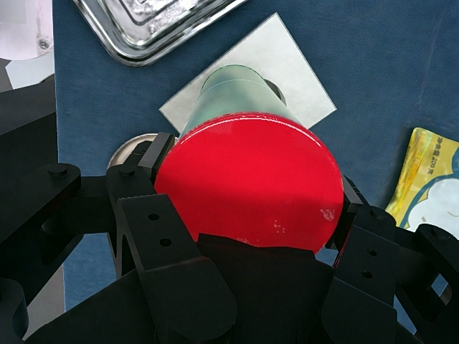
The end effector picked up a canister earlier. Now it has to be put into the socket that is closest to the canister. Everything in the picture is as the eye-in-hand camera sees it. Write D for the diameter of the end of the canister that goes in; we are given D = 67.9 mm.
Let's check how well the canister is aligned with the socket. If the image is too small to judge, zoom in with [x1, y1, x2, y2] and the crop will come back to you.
[90, 0, 360, 270]
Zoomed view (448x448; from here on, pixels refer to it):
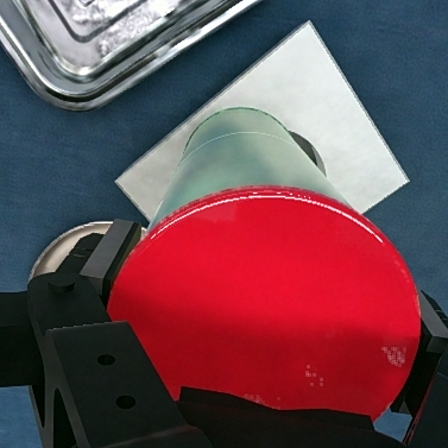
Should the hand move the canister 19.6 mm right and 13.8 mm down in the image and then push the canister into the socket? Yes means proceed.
Yes. It's already straight, so go ahead.
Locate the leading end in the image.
[240, 168]
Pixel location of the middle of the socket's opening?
[271, 185]
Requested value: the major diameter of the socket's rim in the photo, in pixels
112 px
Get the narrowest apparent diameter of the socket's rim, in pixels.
108 px
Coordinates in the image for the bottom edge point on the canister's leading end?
[240, 224]
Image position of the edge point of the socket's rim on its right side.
[326, 185]
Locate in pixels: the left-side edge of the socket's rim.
[215, 185]
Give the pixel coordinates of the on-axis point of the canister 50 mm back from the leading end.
[243, 188]
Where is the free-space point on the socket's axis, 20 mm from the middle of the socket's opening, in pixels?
[273, 193]
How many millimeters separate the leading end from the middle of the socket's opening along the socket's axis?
Hard to tell when looking along the axis: probably 0 to 21 mm. A look from the side would settle it.
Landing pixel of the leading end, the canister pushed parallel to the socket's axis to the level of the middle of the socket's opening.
[239, 163]
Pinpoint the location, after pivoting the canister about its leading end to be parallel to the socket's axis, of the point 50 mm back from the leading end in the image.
[243, 188]
